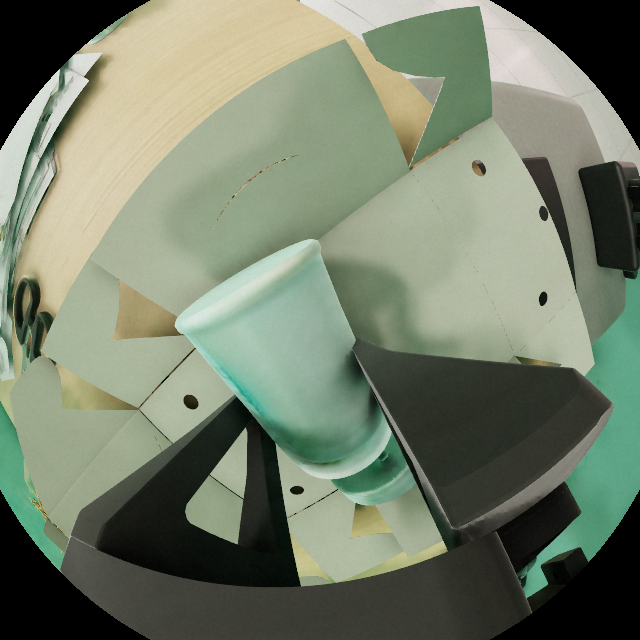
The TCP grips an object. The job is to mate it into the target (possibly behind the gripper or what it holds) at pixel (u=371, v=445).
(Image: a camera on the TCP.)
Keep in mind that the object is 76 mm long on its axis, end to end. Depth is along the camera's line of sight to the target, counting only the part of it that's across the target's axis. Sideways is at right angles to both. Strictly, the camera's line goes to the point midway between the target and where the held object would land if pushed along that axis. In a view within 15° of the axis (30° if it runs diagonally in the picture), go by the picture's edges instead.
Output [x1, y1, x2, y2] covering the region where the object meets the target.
[130, 230, 470, 570]
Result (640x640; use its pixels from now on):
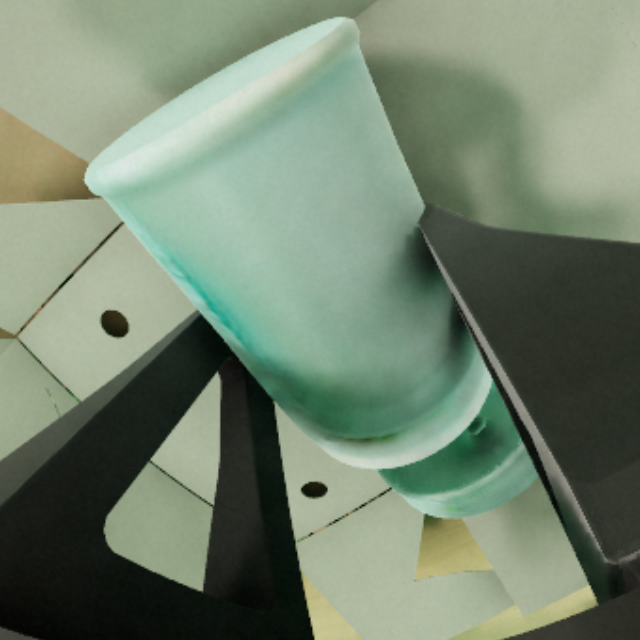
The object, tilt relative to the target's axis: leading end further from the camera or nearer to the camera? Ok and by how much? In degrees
Further, 14°
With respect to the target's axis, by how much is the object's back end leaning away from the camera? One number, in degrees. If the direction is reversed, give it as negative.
-14
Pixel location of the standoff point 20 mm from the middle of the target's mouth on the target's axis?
(407, 358)
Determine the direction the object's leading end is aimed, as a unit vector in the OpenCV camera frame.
[0.43, 0.82, 0.38]
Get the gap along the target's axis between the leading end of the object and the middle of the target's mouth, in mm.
15 mm
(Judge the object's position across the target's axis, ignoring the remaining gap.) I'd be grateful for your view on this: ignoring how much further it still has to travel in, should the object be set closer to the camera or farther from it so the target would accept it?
closer
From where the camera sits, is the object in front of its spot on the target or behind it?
behind
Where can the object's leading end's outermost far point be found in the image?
(354, 333)
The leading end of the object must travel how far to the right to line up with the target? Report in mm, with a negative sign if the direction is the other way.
+5
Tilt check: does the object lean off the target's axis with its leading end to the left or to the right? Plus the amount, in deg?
Left, 8°
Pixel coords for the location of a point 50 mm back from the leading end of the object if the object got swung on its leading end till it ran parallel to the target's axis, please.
(245, 227)
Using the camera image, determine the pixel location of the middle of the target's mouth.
(455, 405)
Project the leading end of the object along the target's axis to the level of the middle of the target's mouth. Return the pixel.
(433, 414)
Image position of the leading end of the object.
(395, 380)
